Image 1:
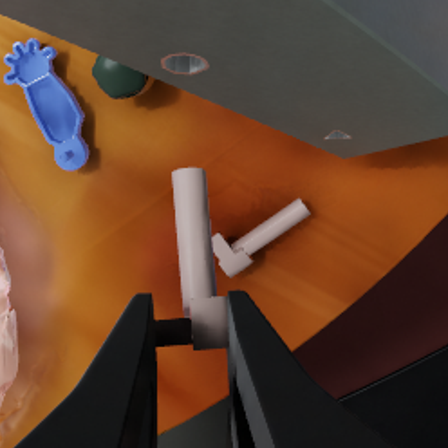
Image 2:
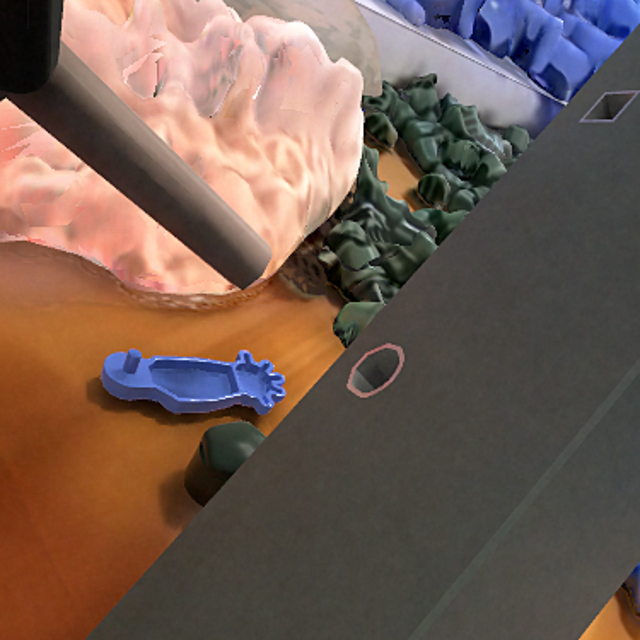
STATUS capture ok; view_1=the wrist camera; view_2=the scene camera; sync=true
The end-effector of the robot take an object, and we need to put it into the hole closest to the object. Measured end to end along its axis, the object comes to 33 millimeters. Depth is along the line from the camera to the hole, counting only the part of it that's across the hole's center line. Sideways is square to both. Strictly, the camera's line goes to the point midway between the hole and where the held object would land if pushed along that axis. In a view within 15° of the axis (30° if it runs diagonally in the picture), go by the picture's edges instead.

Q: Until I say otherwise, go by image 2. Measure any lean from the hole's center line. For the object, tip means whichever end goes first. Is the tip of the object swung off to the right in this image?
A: Yes.
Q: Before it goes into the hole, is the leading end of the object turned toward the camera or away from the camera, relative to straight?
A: away
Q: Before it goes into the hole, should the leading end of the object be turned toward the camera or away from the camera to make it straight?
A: toward
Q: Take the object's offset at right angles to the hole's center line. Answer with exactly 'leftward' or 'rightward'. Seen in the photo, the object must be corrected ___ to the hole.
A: rightward
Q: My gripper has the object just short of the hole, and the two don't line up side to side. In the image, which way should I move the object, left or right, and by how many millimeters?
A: Right, 2.9 mm
